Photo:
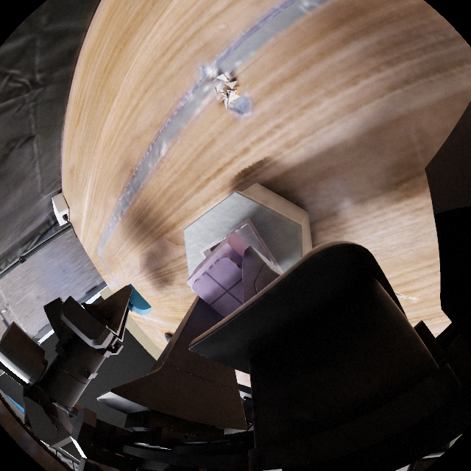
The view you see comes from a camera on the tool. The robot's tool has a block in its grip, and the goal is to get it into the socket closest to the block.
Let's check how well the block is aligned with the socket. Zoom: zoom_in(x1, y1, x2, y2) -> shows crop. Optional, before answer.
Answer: zoom_in(150, 180, 290, 320)
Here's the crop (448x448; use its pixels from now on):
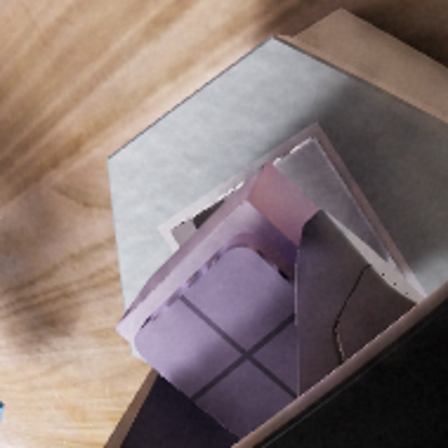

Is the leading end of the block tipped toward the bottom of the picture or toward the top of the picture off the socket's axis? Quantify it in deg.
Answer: up, 8°

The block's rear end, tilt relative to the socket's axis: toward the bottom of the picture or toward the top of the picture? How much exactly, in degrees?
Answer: down, 8°

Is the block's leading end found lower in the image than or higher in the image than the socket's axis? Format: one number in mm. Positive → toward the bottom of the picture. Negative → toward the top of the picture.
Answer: 1.4

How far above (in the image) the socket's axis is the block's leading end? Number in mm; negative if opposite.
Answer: -1.4

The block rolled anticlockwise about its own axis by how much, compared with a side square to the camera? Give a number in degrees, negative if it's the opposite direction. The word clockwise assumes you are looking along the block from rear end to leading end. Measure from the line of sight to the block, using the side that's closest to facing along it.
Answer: -27

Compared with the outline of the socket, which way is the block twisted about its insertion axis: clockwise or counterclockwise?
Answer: It's twisted counterclockwise.

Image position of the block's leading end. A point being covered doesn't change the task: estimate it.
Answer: (271, 282)

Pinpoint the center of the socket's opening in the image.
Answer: (288, 264)

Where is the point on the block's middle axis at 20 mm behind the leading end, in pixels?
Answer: (252, 341)

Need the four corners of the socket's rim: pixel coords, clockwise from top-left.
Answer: (169, 230), (313, 135), (416, 298), (264, 377)

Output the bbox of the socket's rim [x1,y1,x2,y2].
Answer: [169, 135, 416, 377]

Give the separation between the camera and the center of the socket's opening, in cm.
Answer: 12.2 cm

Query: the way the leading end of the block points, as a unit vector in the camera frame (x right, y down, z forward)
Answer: [0.14, -0.30, 0.94]

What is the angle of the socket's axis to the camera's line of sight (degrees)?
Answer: 23°

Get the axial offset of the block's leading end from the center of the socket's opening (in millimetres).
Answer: 6.5 mm

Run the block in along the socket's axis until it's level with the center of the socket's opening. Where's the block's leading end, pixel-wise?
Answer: (282, 271)

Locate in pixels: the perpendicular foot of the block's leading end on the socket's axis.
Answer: (278, 274)
